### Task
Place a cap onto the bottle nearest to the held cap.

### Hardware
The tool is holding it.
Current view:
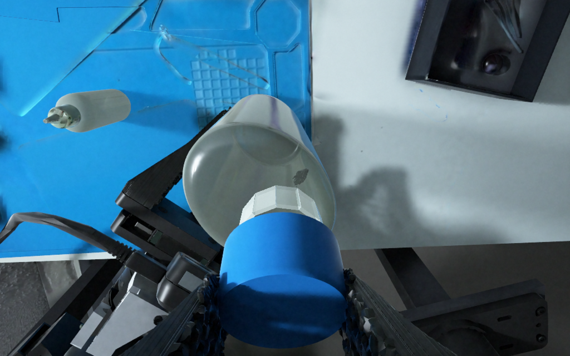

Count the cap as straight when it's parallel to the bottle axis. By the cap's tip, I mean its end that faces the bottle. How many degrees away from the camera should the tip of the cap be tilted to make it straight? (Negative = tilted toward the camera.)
17°
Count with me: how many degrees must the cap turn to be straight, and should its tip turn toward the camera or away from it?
17 degrees, away from the camera.
